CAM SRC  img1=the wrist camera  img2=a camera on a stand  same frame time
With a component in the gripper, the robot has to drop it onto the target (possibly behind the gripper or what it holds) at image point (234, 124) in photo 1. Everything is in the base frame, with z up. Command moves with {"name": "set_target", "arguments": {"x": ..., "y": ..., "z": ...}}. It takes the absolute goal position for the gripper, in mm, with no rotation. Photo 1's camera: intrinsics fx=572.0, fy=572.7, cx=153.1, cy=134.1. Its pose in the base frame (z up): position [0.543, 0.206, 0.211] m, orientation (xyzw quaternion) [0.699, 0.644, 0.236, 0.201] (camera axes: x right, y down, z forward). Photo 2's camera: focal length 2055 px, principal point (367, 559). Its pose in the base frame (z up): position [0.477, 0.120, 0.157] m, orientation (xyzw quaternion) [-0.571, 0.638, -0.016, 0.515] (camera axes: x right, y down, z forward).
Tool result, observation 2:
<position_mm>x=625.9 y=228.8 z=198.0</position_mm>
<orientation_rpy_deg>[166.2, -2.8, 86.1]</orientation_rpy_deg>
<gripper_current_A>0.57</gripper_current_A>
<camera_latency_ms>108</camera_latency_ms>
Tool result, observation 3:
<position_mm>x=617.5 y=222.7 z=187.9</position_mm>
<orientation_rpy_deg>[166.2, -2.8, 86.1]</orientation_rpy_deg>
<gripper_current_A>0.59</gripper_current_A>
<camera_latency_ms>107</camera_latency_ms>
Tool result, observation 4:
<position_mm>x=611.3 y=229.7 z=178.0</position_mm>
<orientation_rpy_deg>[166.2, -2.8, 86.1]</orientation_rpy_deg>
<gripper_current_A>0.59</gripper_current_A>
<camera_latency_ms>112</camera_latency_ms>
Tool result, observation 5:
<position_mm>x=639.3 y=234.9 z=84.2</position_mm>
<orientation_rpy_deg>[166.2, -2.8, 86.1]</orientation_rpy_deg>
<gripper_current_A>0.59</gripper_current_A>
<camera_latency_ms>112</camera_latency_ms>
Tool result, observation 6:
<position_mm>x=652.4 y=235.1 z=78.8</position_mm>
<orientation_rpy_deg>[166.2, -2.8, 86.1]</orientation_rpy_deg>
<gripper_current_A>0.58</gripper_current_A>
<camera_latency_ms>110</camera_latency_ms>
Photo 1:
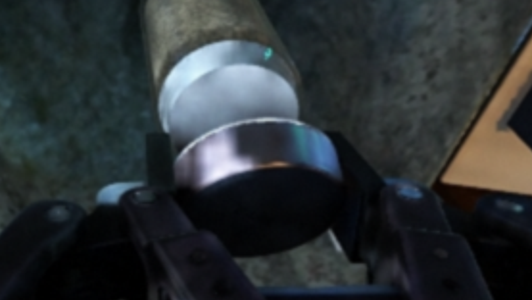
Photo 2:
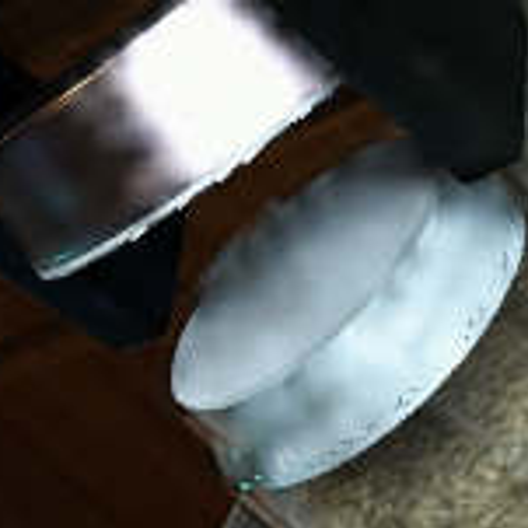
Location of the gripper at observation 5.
x=639.3 y=234.9 z=84.2
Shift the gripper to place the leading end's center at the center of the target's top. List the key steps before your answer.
Now at x=652.4 y=235.1 z=78.8
Move by x=-8.2 y=-2.8 z=-11.3
x: 652.4 - 8.2 = 644.2
y: 235.1 - 2.8 = 232.3
z: 78.8 - 11.3 = 67.5
Answer: {"name": "set_target", "arguments": {"x": 644.2, "y": 232.3, "z": 67.5}}
